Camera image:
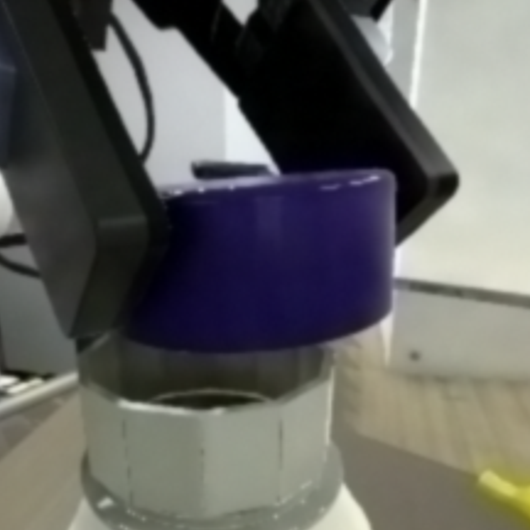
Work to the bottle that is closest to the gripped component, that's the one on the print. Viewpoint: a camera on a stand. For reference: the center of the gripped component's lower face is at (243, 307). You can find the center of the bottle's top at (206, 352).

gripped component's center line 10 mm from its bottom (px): (239, 238)
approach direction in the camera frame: [0.03, 0.92, 0.39]
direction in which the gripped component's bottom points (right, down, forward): [0.08, 0.93, 0.35]
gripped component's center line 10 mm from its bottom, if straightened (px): (243, 239)
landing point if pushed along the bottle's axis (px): (243, 338)
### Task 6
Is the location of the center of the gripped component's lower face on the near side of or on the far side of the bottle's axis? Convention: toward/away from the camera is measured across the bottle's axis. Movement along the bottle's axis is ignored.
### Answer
far side
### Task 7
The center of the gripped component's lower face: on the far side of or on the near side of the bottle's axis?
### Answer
far side
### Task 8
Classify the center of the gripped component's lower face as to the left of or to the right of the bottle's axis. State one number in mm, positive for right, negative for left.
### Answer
5.5
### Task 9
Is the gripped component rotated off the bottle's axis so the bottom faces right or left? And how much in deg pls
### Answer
3° right
